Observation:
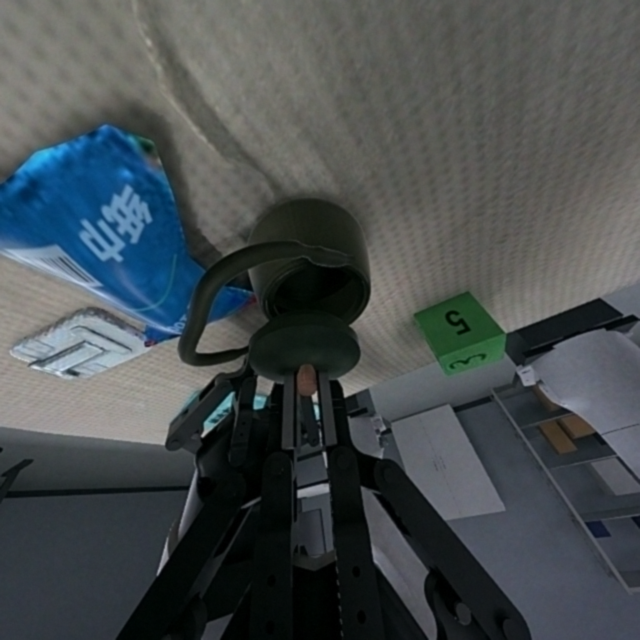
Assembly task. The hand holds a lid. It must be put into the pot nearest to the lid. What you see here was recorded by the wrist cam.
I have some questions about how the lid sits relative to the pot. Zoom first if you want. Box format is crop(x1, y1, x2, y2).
crop(160, 230, 400, 470)
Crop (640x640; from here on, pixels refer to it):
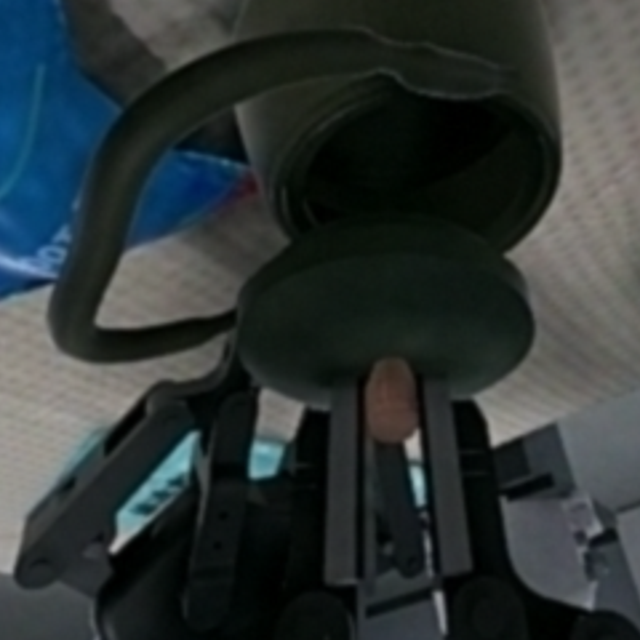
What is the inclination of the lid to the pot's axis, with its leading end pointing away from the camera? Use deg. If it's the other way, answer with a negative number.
0.9
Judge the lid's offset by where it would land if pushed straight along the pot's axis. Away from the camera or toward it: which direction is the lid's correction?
Toward the camera.
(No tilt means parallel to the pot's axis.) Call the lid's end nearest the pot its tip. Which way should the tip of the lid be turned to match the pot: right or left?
Left
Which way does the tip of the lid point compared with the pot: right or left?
Right
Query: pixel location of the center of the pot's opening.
(420, 202)
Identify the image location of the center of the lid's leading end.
(386, 293)
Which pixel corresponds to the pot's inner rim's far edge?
(430, 281)
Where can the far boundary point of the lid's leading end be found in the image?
(400, 354)
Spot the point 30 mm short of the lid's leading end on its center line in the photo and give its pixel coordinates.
(391, 412)
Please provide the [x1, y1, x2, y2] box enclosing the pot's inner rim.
[282, 89, 549, 284]
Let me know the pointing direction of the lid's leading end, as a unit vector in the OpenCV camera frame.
[-0.08, -0.75, 0.66]
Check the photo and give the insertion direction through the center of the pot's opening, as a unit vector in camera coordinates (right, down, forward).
[-0.16, -0.75, 0.64]
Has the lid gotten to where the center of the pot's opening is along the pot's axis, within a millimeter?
No
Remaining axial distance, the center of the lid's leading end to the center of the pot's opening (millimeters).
23.6 mm
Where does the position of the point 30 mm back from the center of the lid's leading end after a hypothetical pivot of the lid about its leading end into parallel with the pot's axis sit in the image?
(403, 411)
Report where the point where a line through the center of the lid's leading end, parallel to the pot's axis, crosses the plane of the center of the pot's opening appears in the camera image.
(376, 221)
